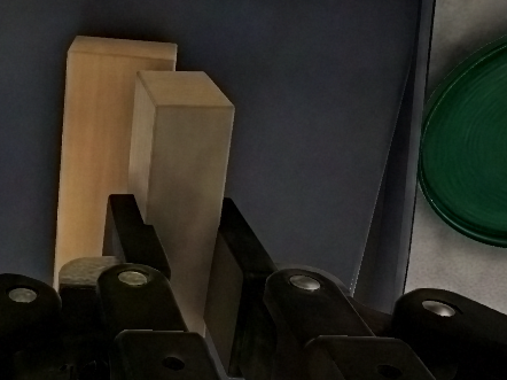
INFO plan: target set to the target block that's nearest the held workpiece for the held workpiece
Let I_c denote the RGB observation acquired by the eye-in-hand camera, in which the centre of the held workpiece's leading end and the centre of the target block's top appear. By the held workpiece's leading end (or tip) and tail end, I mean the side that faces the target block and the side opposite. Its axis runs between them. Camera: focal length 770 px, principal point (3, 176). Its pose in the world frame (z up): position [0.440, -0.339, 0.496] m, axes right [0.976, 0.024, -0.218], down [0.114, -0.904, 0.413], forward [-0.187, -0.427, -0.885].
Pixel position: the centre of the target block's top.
(107, 199)

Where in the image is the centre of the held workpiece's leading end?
(155, 229)

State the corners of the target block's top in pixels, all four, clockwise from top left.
(65, 48), (178, 58), (144, 329), (49, 315)

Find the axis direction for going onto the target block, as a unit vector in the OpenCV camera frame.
[0.22, -0.41, 0.88]

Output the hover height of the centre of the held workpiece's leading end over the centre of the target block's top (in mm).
15.6

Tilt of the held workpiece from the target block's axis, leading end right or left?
Left

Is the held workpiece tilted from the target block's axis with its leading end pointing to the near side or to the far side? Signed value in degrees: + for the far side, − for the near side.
3.4

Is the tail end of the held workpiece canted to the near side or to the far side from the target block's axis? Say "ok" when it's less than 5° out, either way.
ok

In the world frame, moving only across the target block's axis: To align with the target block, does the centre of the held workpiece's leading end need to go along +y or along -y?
-y

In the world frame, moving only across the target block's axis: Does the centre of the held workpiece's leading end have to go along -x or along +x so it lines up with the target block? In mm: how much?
12.4 mm -x

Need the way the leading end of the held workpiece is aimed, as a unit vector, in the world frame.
[-0.20, -0.05, -0.98]

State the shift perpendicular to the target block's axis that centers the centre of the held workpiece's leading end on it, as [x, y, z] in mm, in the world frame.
[-12.4, -1.6, 0.0]

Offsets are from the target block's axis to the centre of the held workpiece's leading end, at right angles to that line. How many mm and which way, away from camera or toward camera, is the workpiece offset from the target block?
2.1 mm toward the camera.

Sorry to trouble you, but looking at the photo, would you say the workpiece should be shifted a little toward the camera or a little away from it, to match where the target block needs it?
away

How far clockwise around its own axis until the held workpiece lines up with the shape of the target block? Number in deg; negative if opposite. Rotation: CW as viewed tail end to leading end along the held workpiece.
1.0

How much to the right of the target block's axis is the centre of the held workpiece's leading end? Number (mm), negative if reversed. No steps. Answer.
12.3

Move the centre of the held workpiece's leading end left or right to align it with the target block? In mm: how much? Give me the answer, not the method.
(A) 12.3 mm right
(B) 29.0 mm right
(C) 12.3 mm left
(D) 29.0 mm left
C
